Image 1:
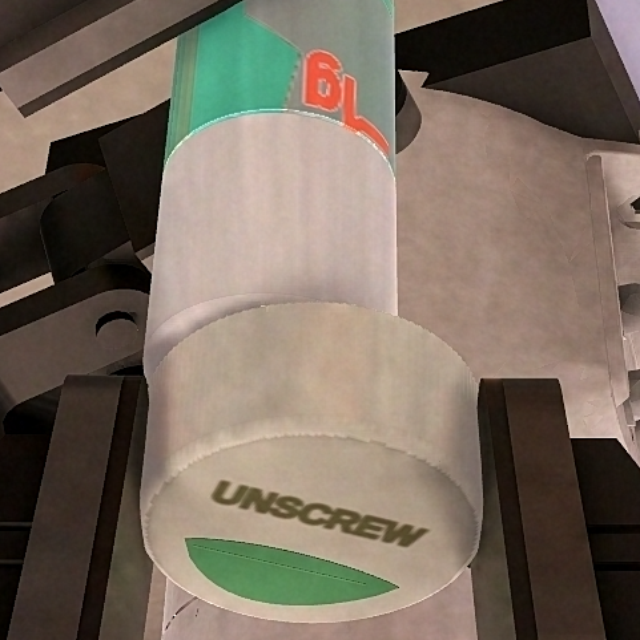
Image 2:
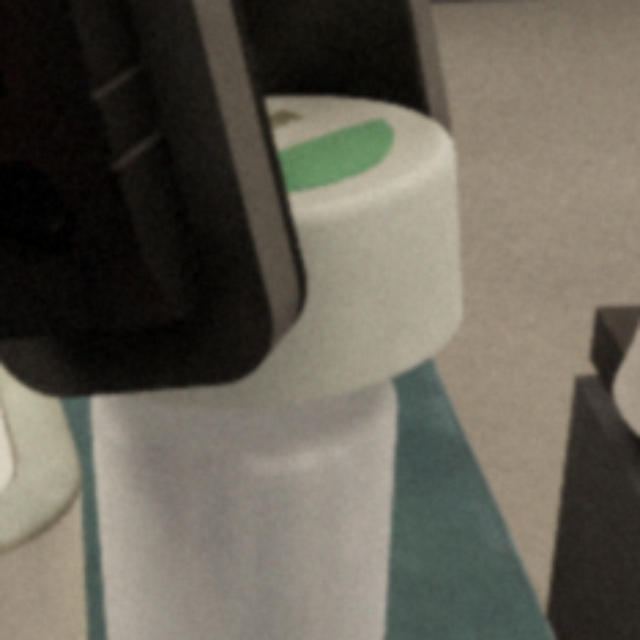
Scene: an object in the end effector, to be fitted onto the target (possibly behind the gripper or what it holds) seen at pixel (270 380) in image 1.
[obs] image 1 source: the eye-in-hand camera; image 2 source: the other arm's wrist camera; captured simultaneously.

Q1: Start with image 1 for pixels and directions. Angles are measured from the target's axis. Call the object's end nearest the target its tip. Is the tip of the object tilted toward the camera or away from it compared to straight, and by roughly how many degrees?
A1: Away from the camera, 5°
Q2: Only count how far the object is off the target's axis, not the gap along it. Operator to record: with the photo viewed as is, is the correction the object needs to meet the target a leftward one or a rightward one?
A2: Leftward
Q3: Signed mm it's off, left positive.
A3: -4 mm
